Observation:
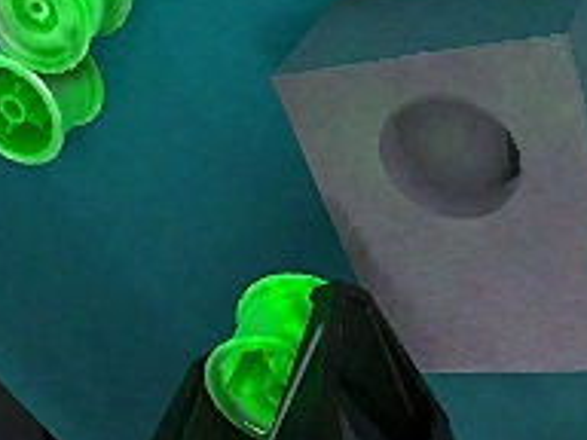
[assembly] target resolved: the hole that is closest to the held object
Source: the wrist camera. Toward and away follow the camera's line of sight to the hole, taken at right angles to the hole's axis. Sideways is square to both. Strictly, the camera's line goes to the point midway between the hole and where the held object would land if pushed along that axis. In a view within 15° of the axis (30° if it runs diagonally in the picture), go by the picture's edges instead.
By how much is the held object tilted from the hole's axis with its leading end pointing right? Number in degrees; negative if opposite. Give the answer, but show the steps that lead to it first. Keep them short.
Leading end at (310, 331)
10 mm back along its center line: (286, 385)
If it were straight, that would be at (280, 385)
The difference has a component of 5.4 px right
At about 7.96 px/mm, that's 5.4 / 7.96 = 0.7 mm
Its back end leans asin(0.7 / 10) = 4° that way, so its leading end points left
=> -4

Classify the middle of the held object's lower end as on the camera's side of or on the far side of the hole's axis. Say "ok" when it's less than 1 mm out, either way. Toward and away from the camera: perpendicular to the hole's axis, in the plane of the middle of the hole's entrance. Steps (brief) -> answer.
Leading end at (310, 331), hole at (448, 159)
Gap along the axis ≈ 30.9 mm
Pushed straight in, it lands at (386, 196)
Its miss has a component of 61.9 px away from the camera
Scale that way ≈ 5.12 px/mm
Offset = 61.9 / 5.12 = 12.1 mm
=> far side

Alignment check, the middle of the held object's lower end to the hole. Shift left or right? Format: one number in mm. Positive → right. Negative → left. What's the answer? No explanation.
5.7
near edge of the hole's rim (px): (478, 105)
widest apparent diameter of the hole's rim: 148 px
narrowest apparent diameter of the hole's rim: 116 px
